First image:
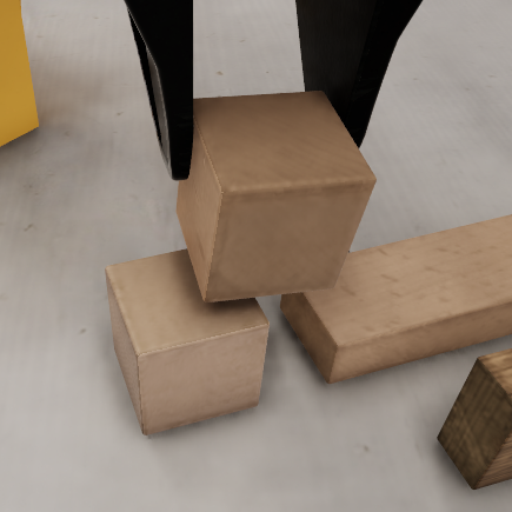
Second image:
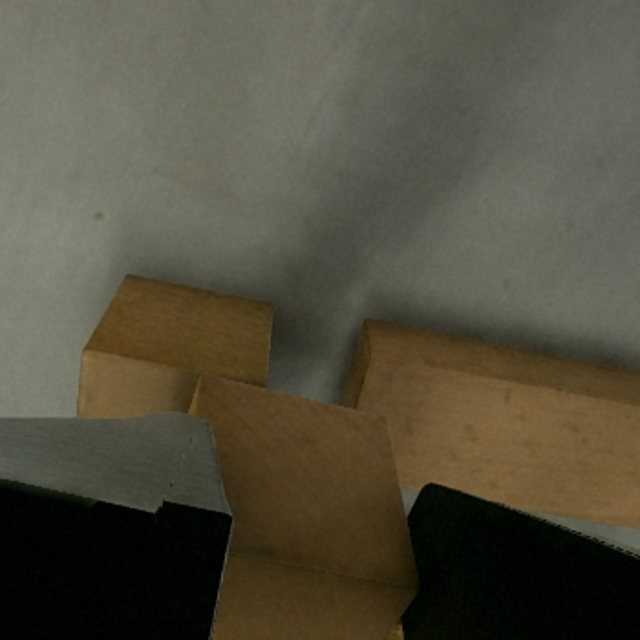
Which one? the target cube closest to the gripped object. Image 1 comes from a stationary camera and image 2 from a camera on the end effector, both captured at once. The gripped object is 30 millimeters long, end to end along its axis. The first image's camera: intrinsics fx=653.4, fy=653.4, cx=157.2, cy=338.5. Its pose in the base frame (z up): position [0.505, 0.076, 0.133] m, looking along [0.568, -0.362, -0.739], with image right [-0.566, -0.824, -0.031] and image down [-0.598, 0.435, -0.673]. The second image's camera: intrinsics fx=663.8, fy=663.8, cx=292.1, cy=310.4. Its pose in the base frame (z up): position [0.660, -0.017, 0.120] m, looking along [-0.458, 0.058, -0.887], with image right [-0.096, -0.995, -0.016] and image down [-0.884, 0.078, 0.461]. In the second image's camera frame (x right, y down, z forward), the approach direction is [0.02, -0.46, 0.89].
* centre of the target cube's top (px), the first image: (183, 292)
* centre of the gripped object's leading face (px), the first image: (251, 249)
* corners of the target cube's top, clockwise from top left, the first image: (102, 264), (223, 238), (272, 323), (135, 355)
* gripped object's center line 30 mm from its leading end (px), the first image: (277, 136)
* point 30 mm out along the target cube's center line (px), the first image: (183, 178)
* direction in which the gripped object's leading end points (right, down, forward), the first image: [-0.05, 0.61, 0.79]
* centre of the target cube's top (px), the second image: (162, 440)
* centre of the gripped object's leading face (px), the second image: (268, 459)
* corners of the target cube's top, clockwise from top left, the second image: (79, 349), (268, 385), (234, 520), (67, 490)
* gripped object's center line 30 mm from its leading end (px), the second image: (266, 637)
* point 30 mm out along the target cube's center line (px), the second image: (118, 588)
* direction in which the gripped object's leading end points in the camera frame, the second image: [-0.02, -0.55, 0.83]
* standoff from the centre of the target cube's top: 4.7 mm
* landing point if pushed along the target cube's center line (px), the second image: (269, 441)
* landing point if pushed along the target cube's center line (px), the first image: (250, 264)
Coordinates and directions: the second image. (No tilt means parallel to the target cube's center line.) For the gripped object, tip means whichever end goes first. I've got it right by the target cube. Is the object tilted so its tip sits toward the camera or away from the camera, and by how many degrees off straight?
Tip toward the camera, 6°
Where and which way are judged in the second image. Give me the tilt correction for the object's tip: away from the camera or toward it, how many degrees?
Away from the camera, 6°
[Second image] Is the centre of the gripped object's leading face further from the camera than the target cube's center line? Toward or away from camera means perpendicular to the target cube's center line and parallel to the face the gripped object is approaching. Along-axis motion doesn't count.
no
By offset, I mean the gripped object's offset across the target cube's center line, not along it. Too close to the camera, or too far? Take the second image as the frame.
Too close.
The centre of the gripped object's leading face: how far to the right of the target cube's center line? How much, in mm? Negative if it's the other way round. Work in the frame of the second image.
+17.8
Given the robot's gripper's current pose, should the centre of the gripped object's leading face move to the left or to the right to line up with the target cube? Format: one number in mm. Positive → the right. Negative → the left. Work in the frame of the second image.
-17.8
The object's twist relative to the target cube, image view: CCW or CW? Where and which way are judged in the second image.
CW
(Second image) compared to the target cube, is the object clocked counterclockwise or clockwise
clockwise
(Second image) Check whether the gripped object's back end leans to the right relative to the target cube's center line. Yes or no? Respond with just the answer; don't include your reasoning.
yes
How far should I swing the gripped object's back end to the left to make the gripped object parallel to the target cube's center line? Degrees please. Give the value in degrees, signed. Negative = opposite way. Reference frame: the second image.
+3
